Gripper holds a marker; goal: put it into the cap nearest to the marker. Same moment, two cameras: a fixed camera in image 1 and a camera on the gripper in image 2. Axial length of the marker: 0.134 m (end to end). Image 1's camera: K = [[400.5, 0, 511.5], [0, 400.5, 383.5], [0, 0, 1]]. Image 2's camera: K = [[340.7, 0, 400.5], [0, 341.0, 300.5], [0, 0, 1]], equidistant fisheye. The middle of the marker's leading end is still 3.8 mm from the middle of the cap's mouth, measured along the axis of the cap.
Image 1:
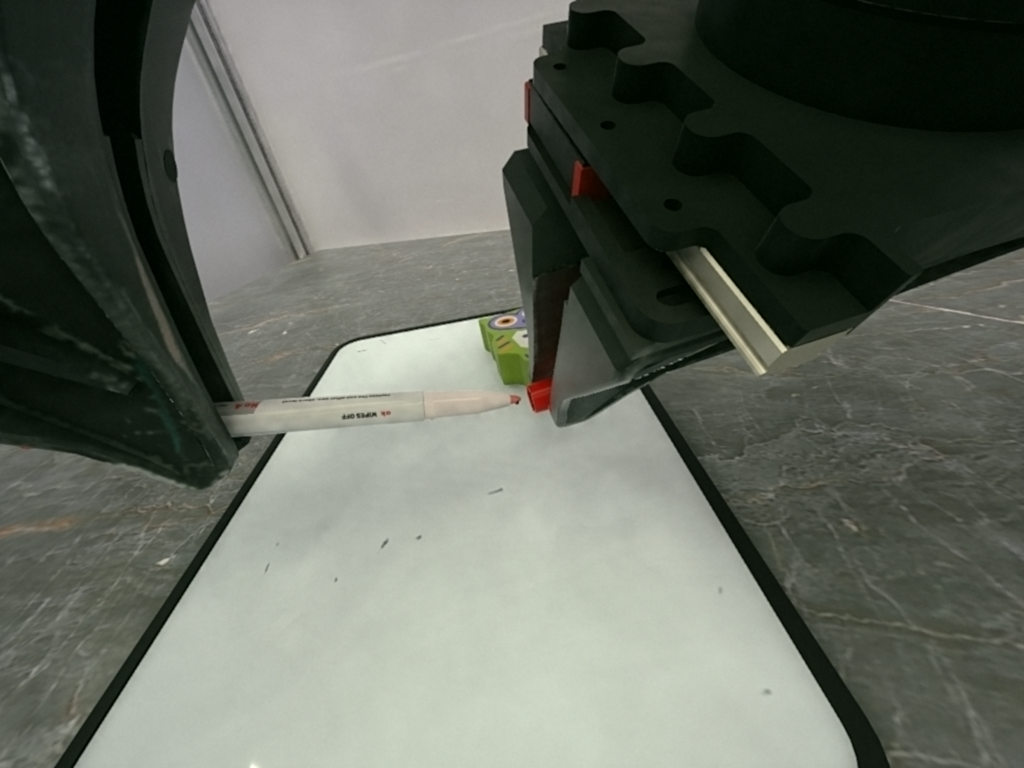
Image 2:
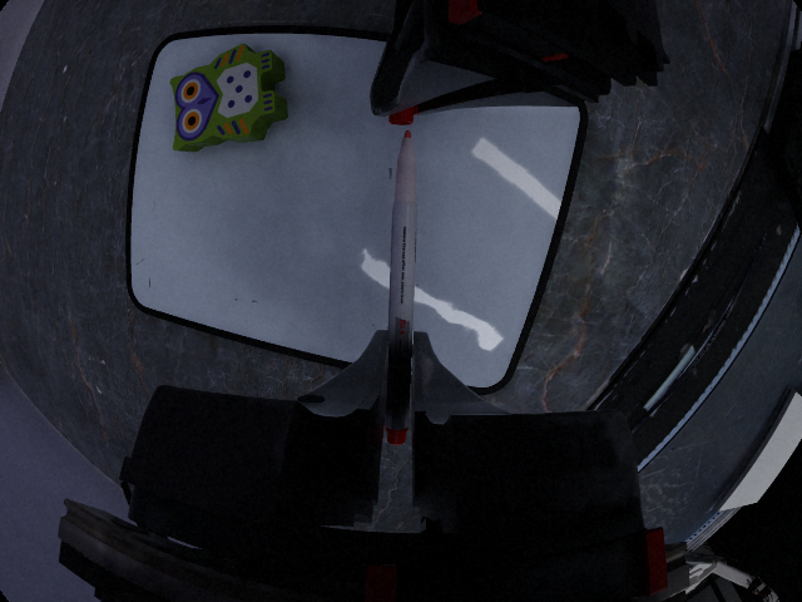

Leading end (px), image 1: (521, 399)
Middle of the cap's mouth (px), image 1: (530, 399)
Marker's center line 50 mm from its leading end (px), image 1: (366, 410)
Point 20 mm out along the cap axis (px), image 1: (476, 416)
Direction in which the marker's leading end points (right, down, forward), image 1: [0.97, -0.06, 0.25]
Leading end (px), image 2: (407, 130)
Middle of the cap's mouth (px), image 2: (401, 123)
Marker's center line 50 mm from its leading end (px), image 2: (403, 246)
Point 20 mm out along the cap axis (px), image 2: (399, 167)
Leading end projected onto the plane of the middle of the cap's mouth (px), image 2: (408, 121)
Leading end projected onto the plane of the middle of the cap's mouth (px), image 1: (531, 396)

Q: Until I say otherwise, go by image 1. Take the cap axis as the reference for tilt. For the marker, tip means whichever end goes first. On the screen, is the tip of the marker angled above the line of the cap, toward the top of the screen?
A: No

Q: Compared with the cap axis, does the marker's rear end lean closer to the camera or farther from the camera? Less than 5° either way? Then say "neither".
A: Closer

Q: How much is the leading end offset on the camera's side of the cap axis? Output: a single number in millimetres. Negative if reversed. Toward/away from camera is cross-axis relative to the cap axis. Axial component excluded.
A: 5

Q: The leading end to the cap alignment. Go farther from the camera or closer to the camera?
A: Farther
